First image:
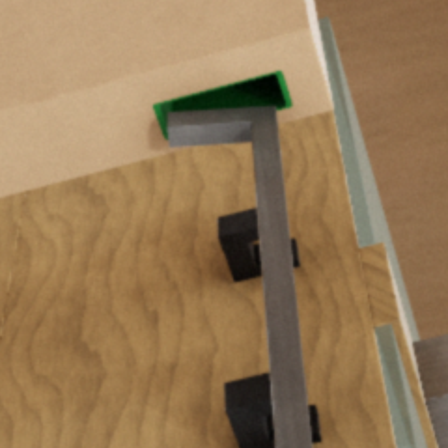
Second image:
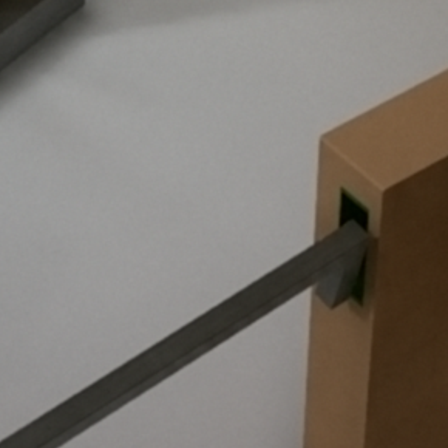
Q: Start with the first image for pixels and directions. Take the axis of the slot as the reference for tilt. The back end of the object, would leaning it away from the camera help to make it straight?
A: No
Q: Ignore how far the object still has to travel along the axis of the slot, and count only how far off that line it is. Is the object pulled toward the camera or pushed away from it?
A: pushed
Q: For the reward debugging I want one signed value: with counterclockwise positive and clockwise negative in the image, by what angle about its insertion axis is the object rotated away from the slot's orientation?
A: -13°
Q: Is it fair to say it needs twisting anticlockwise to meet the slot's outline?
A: Yes
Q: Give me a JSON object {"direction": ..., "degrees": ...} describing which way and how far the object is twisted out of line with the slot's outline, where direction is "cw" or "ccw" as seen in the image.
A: {"direction": "cw", "degrees": 13}
